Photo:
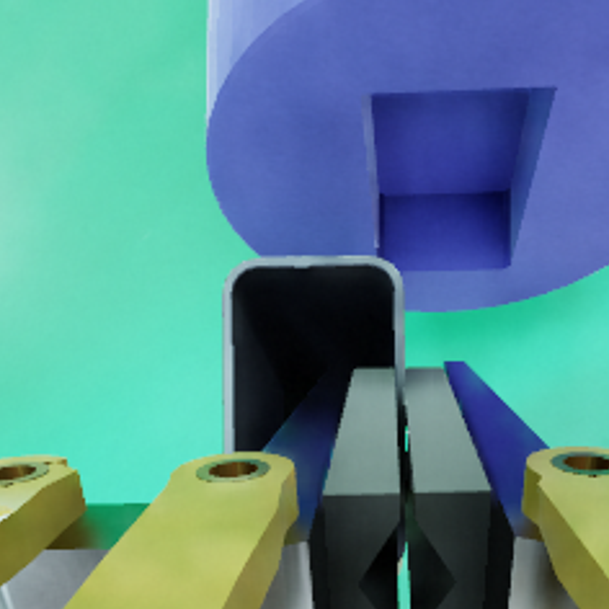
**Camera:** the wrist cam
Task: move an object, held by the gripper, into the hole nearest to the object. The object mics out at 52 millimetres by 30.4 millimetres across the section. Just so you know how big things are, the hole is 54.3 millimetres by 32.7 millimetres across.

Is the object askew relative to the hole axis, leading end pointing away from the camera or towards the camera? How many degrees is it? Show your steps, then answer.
If it were straight, the object would be seen about 64° from end-on
It's seen about 66° from end-on
Its rear end leans 66 - 64 = 2° away from the camera, so its leading end points towards the camera
So: 2° towards
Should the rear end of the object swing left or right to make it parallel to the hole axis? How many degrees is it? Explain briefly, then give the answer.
Leading end at [327, 324]
10 mm back along its center line: [328, 372]
If it were straight, that would be at [327, 372]
The difference has a component of 0.9 px right
At about 4.86 px/mm, that's 0.9 / 4.86 = 0.2 mm
Its rear end leans asin(0.2 / 10) = 1° that way, so its leading end points left
So: 1° left
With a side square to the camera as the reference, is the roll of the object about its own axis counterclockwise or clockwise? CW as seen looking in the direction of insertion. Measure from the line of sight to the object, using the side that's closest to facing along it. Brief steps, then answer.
Across its leading end, its midline runs from [264, 325] to [391, 323]
Square to the camera, that would run from [263, 323] to [390, 325]
So it's rolled about 5° counterclockwise
So: Counterclockwise
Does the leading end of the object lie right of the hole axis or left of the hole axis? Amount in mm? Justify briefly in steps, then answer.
Leading end at [327, 324], hole at [449, 198]
Gap along the axis ≈ 27.1 mm
Pushed straight in, it lands at [329, 196]
Its miss has a component of 120.0 px left
Scale that way ≈ 4.81 px/mm
Offset = 120.0 / 4.81 = 24.9 mm
So: 24.9 mm left
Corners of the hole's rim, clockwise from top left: [360, 94], [556, 86], [509, 269], [378, 272]
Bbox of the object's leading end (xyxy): [234, 253, 391, 372]
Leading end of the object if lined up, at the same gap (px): [448, 326]
